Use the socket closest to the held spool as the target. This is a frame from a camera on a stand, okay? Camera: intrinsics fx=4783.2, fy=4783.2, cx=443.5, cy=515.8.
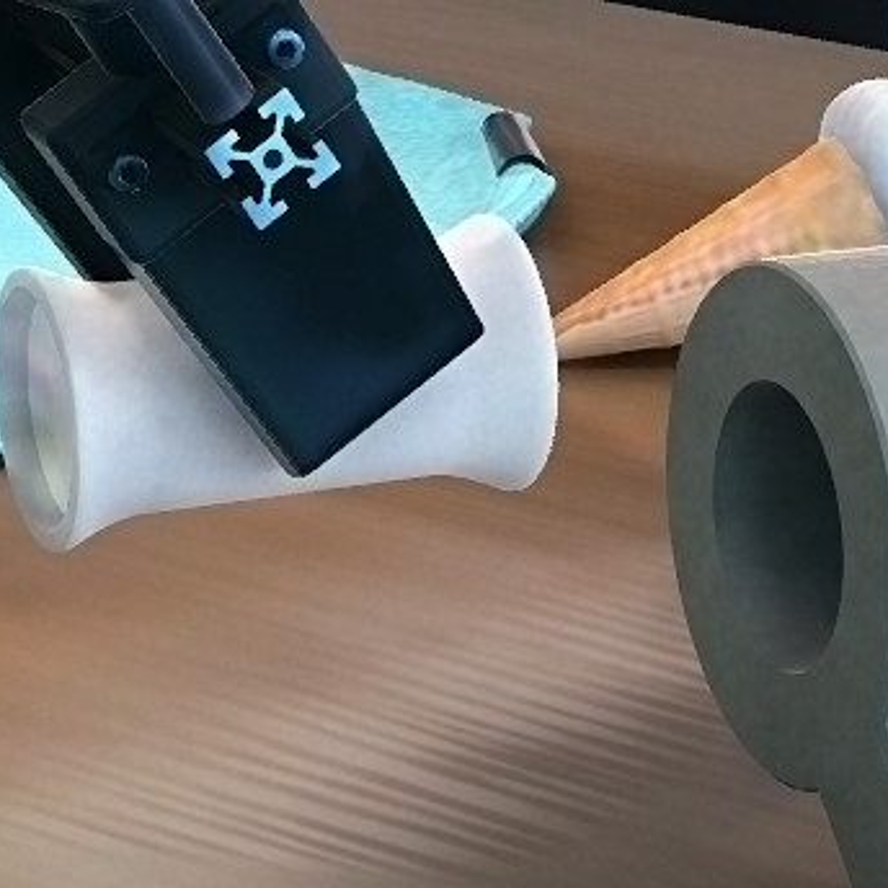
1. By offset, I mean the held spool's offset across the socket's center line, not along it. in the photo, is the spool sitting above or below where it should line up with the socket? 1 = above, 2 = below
1

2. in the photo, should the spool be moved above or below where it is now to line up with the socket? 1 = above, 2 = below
2

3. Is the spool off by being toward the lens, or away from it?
Toward the lens, 3.7 mm.

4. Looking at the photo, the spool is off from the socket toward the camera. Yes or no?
Yes

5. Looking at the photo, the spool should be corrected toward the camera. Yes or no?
No
